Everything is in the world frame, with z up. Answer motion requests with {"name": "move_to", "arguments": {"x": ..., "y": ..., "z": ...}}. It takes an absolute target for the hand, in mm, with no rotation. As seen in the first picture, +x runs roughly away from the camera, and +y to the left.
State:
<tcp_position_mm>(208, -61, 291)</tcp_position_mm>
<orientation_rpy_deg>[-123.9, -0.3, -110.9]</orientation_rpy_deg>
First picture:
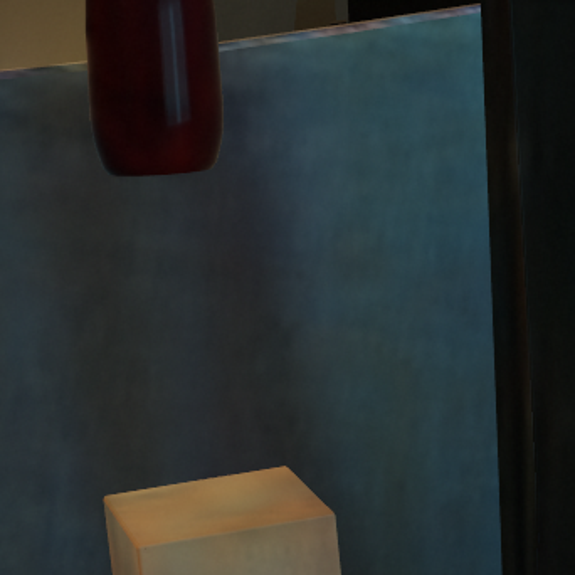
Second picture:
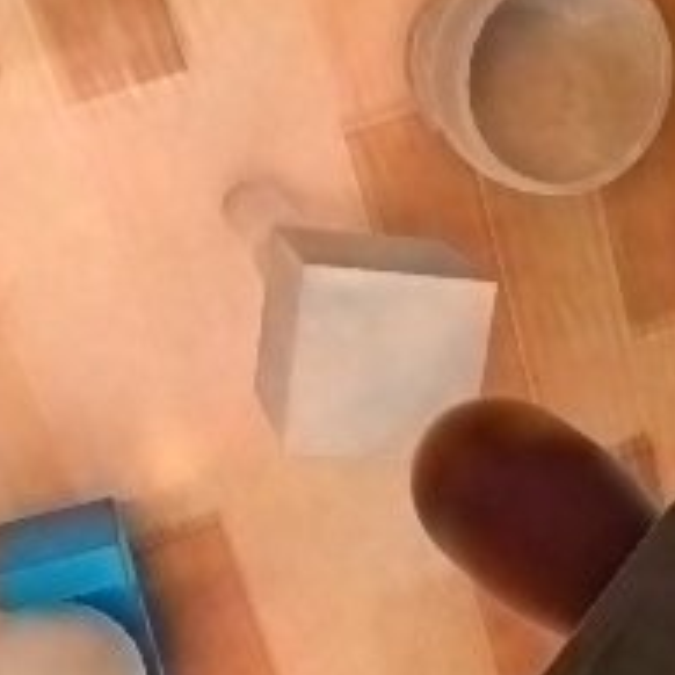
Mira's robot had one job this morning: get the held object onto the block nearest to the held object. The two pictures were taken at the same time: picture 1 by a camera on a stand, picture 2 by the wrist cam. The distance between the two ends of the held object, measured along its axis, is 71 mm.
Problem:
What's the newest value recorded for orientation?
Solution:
[-123.9, -0.3, -110.9]
